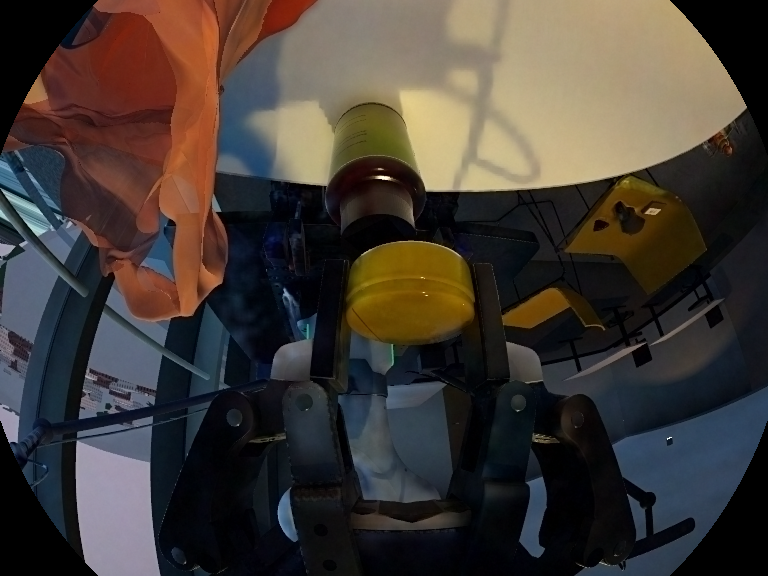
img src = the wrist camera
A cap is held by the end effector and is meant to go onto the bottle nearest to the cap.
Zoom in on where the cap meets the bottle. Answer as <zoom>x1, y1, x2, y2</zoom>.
<zoom>220, 80, 490, 350</zoom>
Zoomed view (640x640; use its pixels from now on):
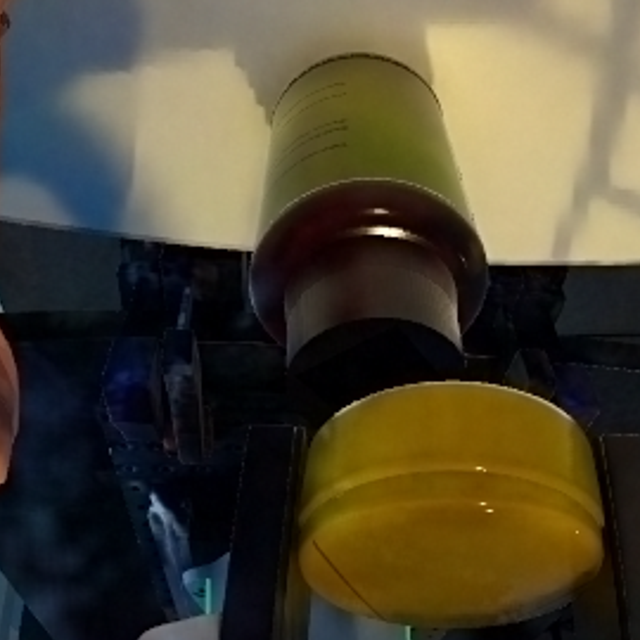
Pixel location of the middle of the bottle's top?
(376, 383)
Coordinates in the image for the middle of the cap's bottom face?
(450, 474)
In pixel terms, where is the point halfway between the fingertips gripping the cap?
(448, 463)
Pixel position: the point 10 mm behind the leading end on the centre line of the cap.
(450, 538)
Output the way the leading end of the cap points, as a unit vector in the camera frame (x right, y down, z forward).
[0.04, -0.86, 0.51]
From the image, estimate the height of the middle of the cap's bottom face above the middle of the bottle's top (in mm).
28.7
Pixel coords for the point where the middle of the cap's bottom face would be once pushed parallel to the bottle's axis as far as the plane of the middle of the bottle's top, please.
(428, 330)
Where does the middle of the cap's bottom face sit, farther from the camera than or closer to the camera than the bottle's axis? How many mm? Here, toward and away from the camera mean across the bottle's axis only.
11.8 mm closer
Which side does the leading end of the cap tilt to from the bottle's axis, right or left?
right
